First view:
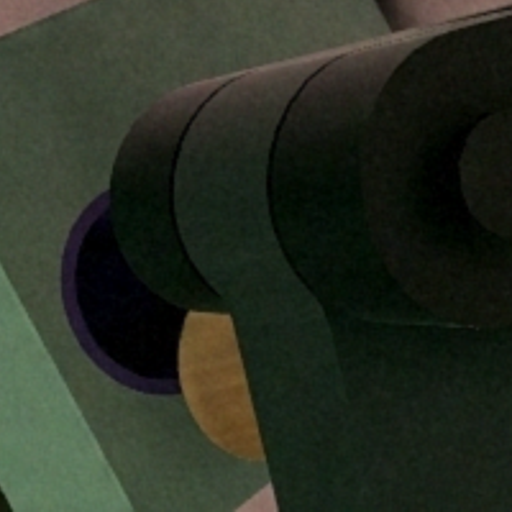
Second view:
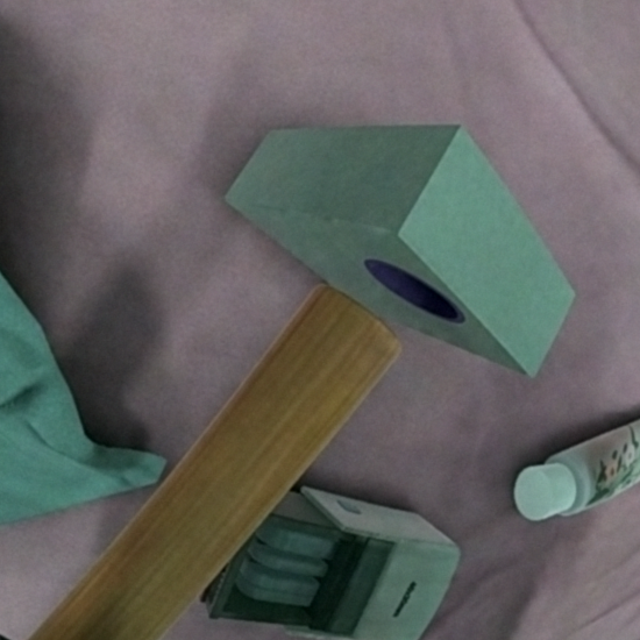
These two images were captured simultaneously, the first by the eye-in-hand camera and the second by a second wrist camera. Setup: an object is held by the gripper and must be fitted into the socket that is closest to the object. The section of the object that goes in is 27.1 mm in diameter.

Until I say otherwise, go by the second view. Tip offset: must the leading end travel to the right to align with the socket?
Yes
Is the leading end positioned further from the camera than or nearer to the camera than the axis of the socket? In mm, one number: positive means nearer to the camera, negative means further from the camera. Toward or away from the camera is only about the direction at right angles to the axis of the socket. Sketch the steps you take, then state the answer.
The second view: leading end at (362, 313), socket at (414, 292)
The first view: leading end at (249, 364), socket at (161, 284)
Let g be the gap along the axis, d the offset away from the second view's camera, and s the offset to the right in the second view
s ≈ -8.9 mm
In the second view it looks 11.4 mm out along the axis: 0.97 g + 0.22 d + 0.01 s = 11.4
In the first view it looks 15.3 mm across the axis (down is positive): -0.77 d - 0.63 s = 15.3
Solving: g = 14.7 mm, d = -12.6 mm
=> 12.6
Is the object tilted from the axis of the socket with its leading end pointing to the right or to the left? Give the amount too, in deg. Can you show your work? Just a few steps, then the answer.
Leading end at (362, 313)
50 mm back along its center line: (239, 469)
If it were straight, that would be at (255, 480)
The difference has a component of 19.4 px to the left
At about 3.95 px/mm, that's 19.4 / 3.95 = 4.9 mm
Its back end leans asin(4.9 / 50) = 6° that way, so its leading end points to the right
=> Right, 6°
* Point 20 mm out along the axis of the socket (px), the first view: (235, 253)
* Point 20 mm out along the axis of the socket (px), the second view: (377, 353)
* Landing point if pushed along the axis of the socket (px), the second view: (391, 265)
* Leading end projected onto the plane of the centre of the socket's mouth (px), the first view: (193, 383)
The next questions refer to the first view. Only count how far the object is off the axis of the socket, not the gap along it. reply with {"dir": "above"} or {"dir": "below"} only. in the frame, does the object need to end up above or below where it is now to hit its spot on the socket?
{"dir": "above"}
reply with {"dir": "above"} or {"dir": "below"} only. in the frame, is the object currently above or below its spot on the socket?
{"dir": "below"}
